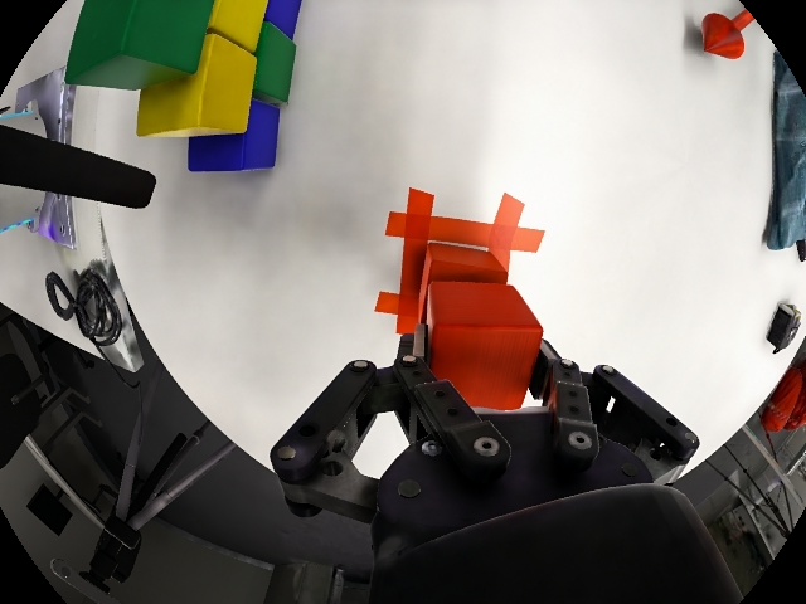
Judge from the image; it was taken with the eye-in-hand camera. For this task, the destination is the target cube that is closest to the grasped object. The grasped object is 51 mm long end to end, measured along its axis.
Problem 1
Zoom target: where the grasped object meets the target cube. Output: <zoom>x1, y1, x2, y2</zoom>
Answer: <zoom>370, 240, 540, 410</zoom>
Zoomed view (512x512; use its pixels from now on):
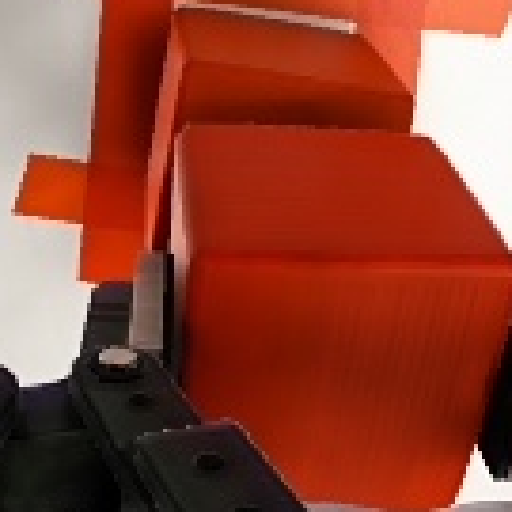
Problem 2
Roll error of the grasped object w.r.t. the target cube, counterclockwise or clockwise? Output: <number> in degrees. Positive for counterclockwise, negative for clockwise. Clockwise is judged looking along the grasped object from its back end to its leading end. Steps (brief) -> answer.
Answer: Across its leading end, its midline runs from (170, 239) to (417, 247)
Matched to the target cube, that would run from (171, 226) to (414, 260)
So it's rolled about 7° counterclockwise
Final answer: 7
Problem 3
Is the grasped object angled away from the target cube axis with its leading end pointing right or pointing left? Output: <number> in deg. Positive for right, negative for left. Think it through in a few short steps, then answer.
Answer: Leading end at (296, 244)
50 mm back along its center line: (337, 402)
If it were straight, that would be at (338, 399)
The difference has a component of 1.9 px left
At about 6.64 px/mm, that's 1.9 / 6.64 = 0.3 mm
Its back end leans asin(0.3 / 50) = 0° that way
Final answer: 0
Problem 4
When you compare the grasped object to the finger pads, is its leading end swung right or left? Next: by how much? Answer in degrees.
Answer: 0 degrees
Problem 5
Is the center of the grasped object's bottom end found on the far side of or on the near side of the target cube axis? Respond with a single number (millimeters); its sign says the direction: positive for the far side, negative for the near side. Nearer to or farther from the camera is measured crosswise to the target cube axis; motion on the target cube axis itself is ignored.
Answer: 5.6
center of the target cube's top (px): (280, 191)
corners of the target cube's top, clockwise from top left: (183, 59), (421, 97), (362, 306), (145, 278)
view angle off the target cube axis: 26 degrees
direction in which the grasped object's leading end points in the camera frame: [0.06, -0.42, 0.91]
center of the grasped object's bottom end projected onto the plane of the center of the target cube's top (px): (287, 214)
